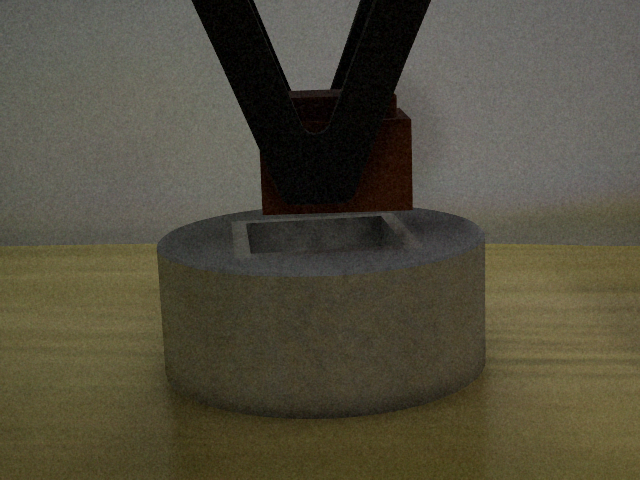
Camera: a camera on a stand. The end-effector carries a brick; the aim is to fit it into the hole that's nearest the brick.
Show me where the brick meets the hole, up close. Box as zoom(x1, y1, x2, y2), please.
zoom(190, 30, 490, 330)
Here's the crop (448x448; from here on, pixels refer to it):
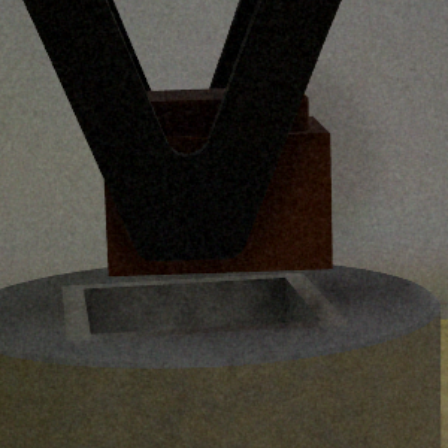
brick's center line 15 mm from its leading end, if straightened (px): (215, 155)
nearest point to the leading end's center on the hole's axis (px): (193, 258)
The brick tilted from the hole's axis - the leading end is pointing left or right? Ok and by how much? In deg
0 degrees
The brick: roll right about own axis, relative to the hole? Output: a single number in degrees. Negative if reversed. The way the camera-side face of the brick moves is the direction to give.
-6
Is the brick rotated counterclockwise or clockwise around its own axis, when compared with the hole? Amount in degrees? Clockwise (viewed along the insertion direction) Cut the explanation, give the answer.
clockwise, 6 degrees
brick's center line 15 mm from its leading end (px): (215, 155)
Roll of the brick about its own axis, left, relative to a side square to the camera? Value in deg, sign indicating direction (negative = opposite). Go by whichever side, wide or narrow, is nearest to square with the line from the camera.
-1
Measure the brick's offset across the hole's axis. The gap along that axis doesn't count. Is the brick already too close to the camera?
No
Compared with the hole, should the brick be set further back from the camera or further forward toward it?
Further forward
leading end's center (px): (218, 254)
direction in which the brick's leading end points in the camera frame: [0.03, 0.98, 0.20]
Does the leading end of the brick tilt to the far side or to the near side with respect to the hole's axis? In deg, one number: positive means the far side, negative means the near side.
-1
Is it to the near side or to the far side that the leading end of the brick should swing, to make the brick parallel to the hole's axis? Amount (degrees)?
far side, 1 degree
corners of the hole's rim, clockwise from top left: (83, 288), (285, 277), (321, 320), (90, 334)
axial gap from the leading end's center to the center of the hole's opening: 7 mm
